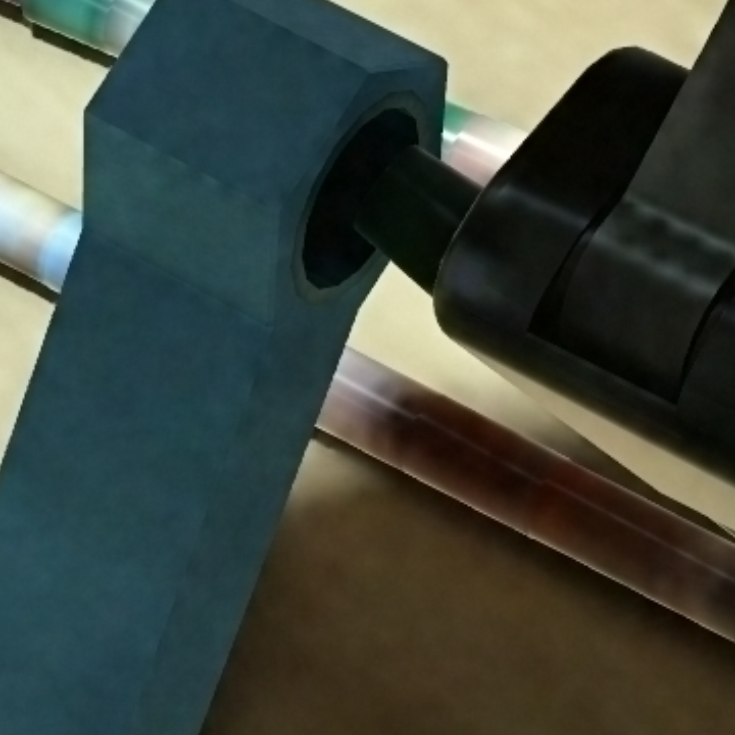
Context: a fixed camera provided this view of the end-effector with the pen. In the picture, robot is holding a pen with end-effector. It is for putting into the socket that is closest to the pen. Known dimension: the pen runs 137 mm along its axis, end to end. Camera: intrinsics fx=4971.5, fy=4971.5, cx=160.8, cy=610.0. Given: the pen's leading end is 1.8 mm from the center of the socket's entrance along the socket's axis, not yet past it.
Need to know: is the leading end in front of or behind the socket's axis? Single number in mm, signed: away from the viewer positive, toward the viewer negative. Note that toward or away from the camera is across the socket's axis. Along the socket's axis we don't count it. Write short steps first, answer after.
Leading end at (383, 186), socket at (361, 198)
Gap along the axis ≈ 1.8 mm
Pushed straight in, it lands at (366, 177)
Its miss has a component of 4.7 px toward the viewer
Scale that way ≈ 4.79 px/mm
Offset = 4.7 / 4.79 = 1.0 mm
=> -1.0

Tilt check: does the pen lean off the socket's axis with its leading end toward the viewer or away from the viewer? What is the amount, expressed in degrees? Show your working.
If it were straight, the pen would be seen about 66° from end-on
It's seen about 76° from end-on
Its rear end leans 76 - 66 = 10° away from the viewer, so its leading end points toward the viewer
=> toward, 10°

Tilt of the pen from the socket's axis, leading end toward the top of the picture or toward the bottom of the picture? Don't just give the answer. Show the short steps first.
Leading end at (383, 186)
10 mm back along its center line: (475, 254)
If it were straight, that would be at (479, 235)
The difference has a component of 18.4 px toward the bottom of the picture
At about 11.8 px/mm, that's 18.4 / 11.8 = 1.6 mm
Its rear end leans asin(1.6 / 10) = 9° that way, so its leading end points toward the top of the picture
=> up

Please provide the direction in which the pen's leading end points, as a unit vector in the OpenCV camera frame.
[-0.77, -0.60, 0.22]
